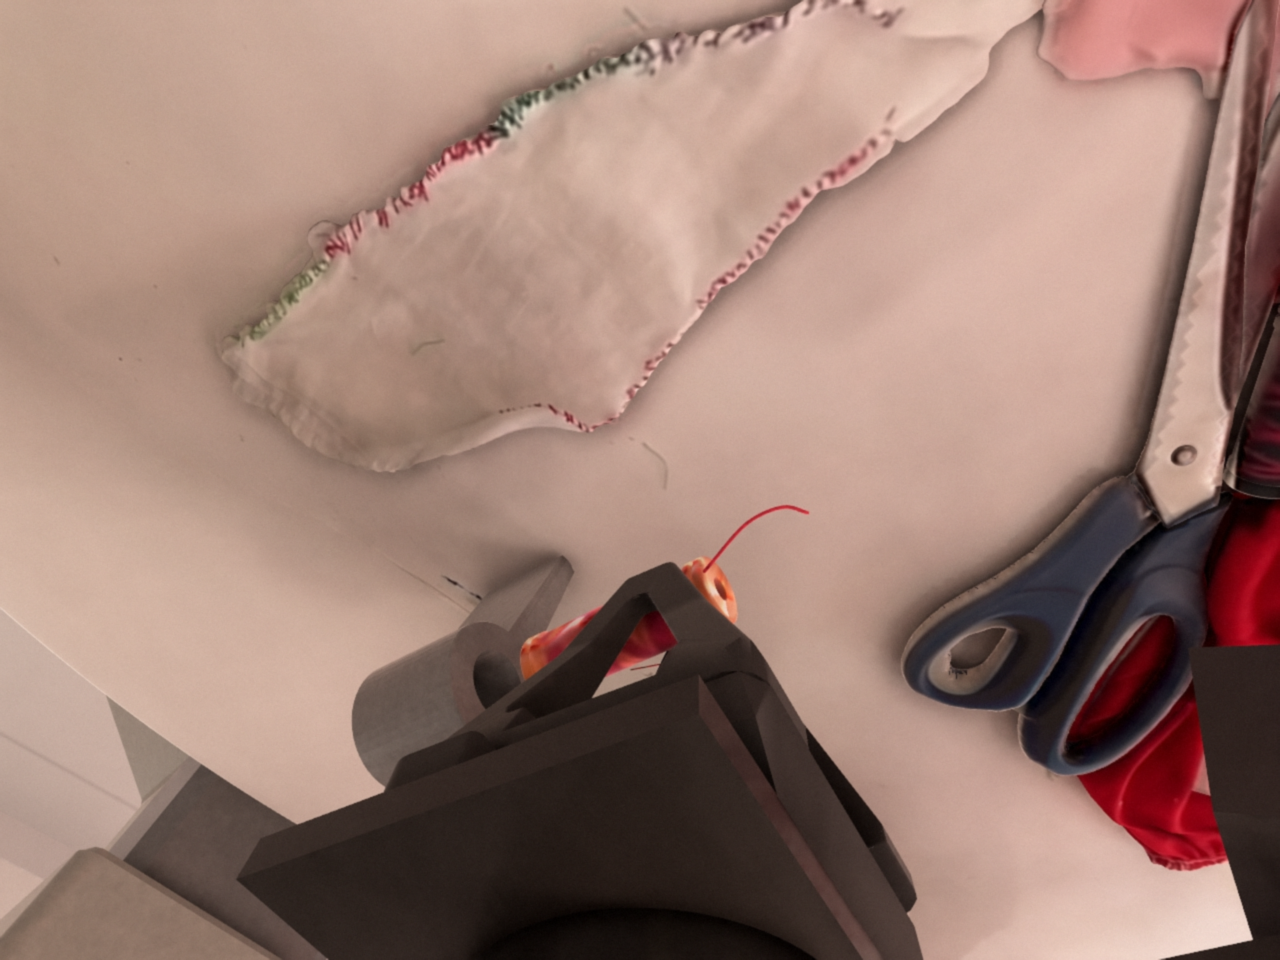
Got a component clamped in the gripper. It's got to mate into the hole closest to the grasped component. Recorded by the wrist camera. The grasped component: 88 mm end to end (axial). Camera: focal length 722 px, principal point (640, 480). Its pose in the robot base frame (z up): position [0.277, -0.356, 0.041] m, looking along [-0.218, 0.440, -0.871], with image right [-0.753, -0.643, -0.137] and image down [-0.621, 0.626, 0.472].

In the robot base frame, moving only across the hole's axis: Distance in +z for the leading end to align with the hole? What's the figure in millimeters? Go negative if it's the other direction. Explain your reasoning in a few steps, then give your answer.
Move down in the image ≈ -0.8 mm, along [-0.82, 0.23, 0.53]
Move away from the camera ≈ -3.8 mm, along [-0.51, 0.14, -0.85]
z: -0.8 × 0.53 + -3.8 × -0.85 = 2.8 mm
Answer: +2.8

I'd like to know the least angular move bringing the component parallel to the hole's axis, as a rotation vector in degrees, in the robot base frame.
[-1, 0, 0]

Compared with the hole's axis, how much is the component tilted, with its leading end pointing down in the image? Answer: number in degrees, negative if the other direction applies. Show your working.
Leading end at (539, 670)
50 mm back along its center line: (688, 602)
If it were straight, that would be at (689, 604)
The difference has a component of 2.1 px up in the image
At about 3.92 px/mm, that's 2.1 / 3.92 = 0.5 mm
Its back end leans asin(0.5 / 50) = 1° that way, so its leading end points down in the image
Answer: +1

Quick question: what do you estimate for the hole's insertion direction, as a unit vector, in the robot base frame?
[0.27, 0.96, 0.00]

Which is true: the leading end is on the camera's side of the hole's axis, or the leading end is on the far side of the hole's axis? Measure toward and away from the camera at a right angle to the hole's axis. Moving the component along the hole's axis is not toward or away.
Far side

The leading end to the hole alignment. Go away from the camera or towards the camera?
Towards

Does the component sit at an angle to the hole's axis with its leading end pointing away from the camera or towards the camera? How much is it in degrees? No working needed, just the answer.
0°

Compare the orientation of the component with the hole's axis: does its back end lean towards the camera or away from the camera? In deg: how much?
0°

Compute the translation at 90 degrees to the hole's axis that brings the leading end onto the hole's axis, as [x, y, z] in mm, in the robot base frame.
[2.6, -0.7, 2.8]
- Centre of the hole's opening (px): (499, 685)
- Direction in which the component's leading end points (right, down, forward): [-0.82, 0.44, 0.36]
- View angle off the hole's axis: 52°
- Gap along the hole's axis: 12.1 mm
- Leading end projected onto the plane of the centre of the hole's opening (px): (507, 684)
